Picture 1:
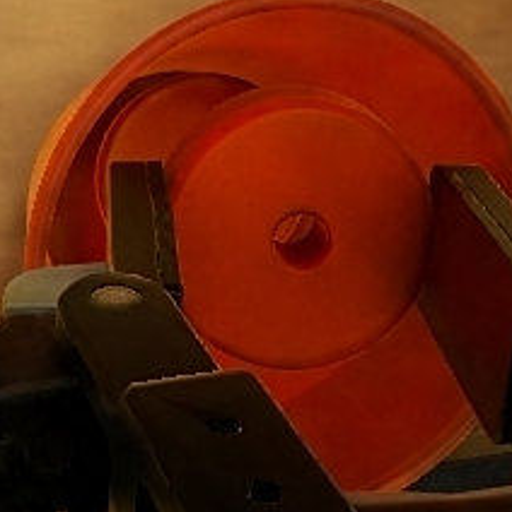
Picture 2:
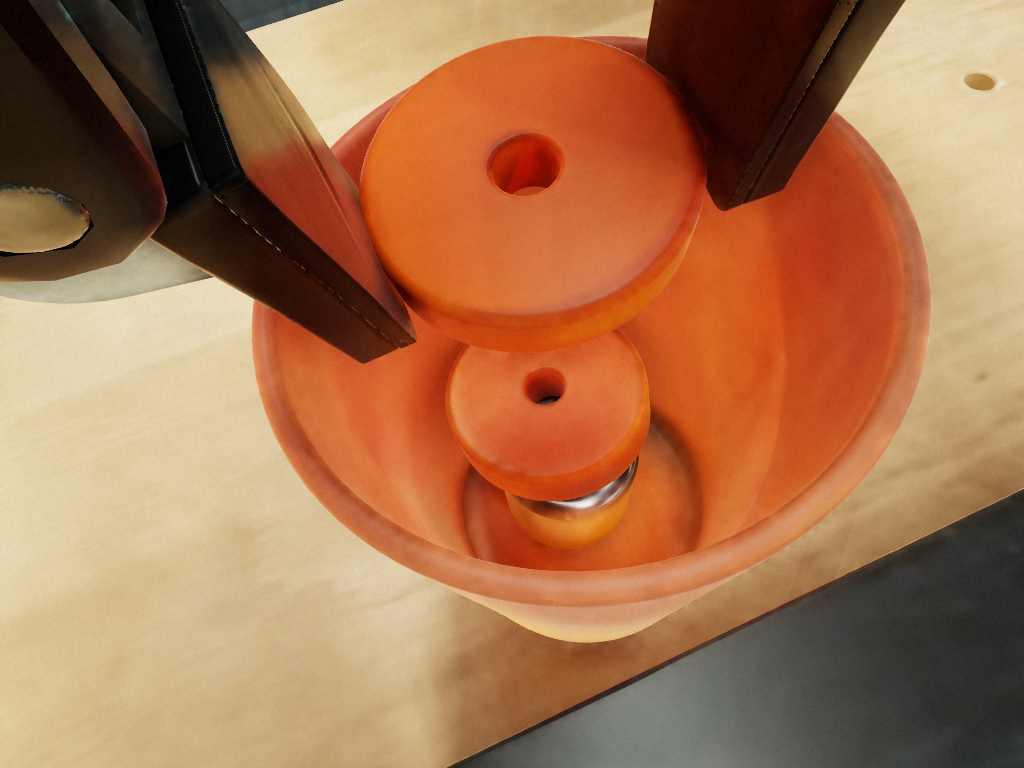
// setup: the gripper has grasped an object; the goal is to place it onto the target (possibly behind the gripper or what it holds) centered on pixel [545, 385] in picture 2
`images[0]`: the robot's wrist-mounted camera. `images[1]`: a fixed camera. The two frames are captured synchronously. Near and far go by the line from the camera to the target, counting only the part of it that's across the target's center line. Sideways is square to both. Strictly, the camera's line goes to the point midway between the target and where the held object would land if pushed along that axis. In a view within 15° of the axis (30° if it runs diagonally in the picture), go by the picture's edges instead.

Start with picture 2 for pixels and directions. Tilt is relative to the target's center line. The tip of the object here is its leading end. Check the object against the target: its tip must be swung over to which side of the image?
Left
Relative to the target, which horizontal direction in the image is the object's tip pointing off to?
Right
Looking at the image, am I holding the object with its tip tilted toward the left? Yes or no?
No
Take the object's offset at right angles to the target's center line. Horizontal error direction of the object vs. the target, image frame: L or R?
R
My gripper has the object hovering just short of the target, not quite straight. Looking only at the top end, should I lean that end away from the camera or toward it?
Away from the camera.
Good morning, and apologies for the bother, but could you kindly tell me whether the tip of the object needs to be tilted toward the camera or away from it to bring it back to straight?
Toward
